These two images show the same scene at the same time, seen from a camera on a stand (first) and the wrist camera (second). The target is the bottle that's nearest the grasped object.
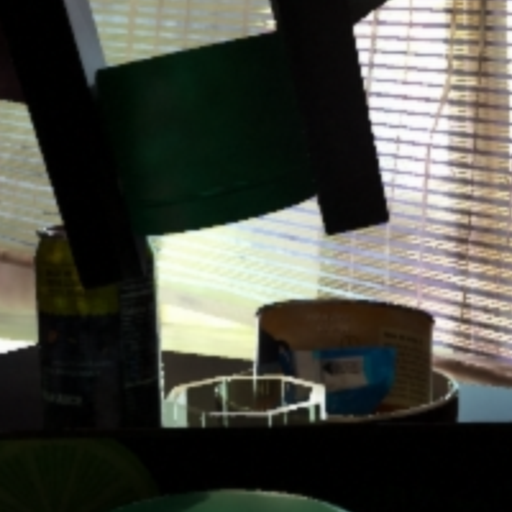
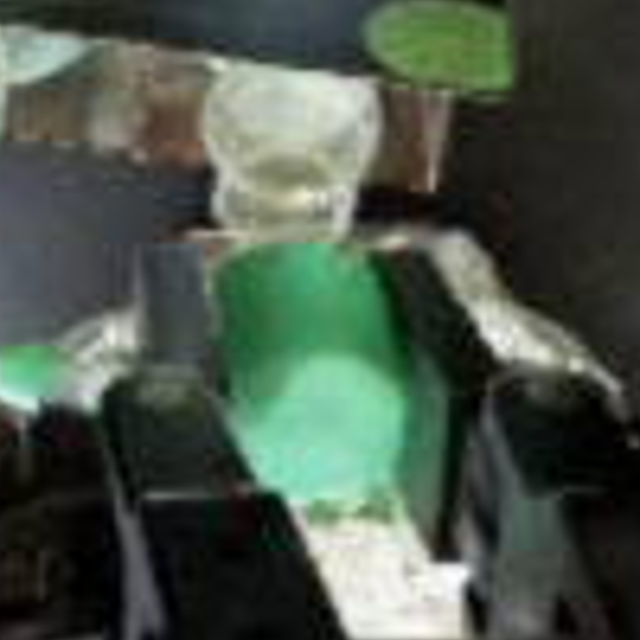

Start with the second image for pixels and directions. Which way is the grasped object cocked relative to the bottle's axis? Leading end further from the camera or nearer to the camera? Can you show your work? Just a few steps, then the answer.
Leading end at (287, 317)
10 mm back along its center line: (297, 370)
If it were straight, that would be at (282, 373)
The difference has a component of 2.9 px nearer to the camera
At about 6.16 px/mm, that's 2.9 / 6.16 = 0.5 mm
Its tail end leans asin(0.5 / 10) = 3° that way, so its leading end points further from the camera
Final answer: Further
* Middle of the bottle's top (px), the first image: (245, 394)
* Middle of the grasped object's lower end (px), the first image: (221, 211)
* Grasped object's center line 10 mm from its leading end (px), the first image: (204, 130)
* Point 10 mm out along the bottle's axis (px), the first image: (241, 313)
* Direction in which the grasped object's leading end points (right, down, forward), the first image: [0.21, 0.97, 0.13]
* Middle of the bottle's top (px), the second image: (283, 203)
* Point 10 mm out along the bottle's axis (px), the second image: (278, 247)
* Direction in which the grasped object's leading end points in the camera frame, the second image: [0.00, -0.52, 0.85]
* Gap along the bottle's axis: 22.4 mm
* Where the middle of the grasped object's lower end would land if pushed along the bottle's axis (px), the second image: (296, 211)
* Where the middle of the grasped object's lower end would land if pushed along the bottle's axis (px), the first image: (229, 392)
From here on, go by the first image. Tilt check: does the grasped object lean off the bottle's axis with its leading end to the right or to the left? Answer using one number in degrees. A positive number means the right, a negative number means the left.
10
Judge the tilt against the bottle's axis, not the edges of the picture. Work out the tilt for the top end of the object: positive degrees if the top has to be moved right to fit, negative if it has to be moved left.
+10°
